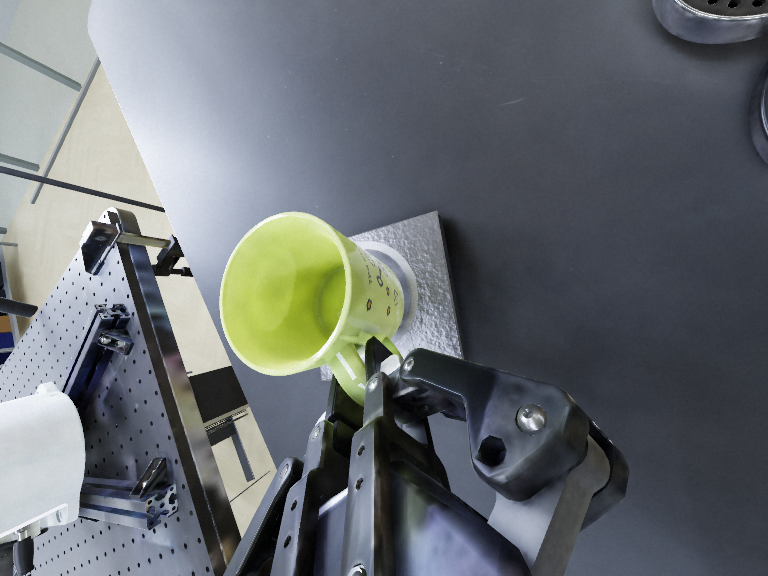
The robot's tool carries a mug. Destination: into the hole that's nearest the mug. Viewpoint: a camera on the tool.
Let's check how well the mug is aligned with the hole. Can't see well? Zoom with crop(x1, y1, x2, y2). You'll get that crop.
crop(240, 180, 470, 410)
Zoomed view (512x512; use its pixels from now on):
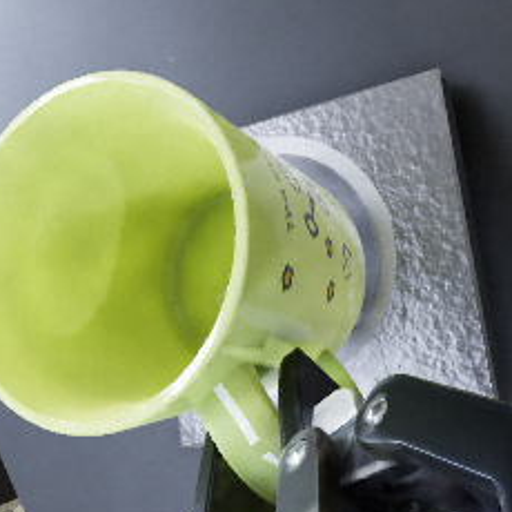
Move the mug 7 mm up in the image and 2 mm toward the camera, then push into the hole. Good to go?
Not yet. Tilt the mug's rear end 6.3 degrees down in the image and 2.5 degrees away from the camera, pivoting on its leading end. Then make that move, and push it straight in.
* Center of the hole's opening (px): (276, 258)
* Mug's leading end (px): (263, 277)
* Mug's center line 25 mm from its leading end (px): (232, 271)
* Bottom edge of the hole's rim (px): (279, 365)
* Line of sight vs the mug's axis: 26.5 degrees
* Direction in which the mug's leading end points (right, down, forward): [0.35, 0.14, 0.93]
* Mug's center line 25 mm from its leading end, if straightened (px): (229, 279)
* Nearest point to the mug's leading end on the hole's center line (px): (268, 258)
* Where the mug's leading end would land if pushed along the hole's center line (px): (272, 277)
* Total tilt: 6.8 degrees
